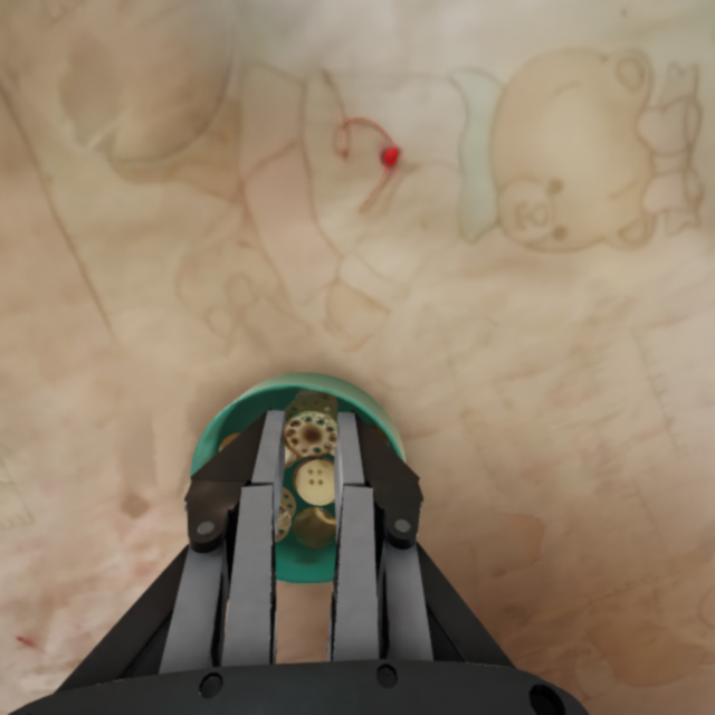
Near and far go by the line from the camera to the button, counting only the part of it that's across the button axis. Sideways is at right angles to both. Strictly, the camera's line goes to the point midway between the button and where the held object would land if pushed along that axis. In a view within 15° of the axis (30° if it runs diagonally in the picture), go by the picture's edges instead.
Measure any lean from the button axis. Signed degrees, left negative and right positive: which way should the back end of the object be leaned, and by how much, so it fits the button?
-13°
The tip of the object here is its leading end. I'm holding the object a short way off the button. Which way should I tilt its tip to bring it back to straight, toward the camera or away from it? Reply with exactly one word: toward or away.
away
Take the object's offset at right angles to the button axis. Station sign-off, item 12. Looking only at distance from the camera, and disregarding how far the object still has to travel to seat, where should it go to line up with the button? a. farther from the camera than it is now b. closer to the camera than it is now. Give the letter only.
b
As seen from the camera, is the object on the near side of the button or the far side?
far
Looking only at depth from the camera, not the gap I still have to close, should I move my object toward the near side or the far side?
Toward the near side.
